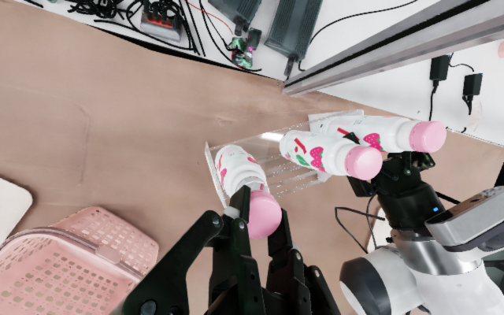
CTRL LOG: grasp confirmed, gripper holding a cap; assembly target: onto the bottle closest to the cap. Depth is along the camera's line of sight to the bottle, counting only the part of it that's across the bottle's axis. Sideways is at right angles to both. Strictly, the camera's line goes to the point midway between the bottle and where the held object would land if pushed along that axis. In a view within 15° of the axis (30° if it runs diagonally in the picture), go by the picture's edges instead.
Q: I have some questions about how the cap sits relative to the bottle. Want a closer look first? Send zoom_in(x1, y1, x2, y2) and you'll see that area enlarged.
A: zoom_in(180, 160, 280, 260)
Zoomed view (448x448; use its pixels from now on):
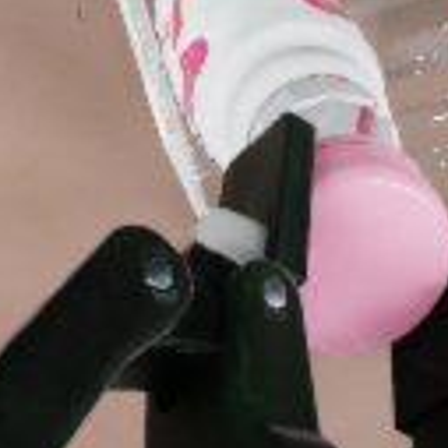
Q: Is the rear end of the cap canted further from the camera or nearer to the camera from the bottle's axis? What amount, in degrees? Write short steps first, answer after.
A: If it were straight, the cap would be seen about 31° from end-on
It's seen about 33° from end-on
Its rear end leans 33 - 31 = 2° further from the camera, so its leading end points nearer to the camera
=> Further, 2°
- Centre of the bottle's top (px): [331, 164]
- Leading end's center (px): [338, 224]
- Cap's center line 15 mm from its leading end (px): [358, 264]
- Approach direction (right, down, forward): [-0.23, -0.18, 0.96]
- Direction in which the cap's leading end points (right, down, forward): [-0.23, -0.22, 0.95]
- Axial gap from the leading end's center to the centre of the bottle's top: 17.8 mm
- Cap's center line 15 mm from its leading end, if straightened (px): [358, 261]
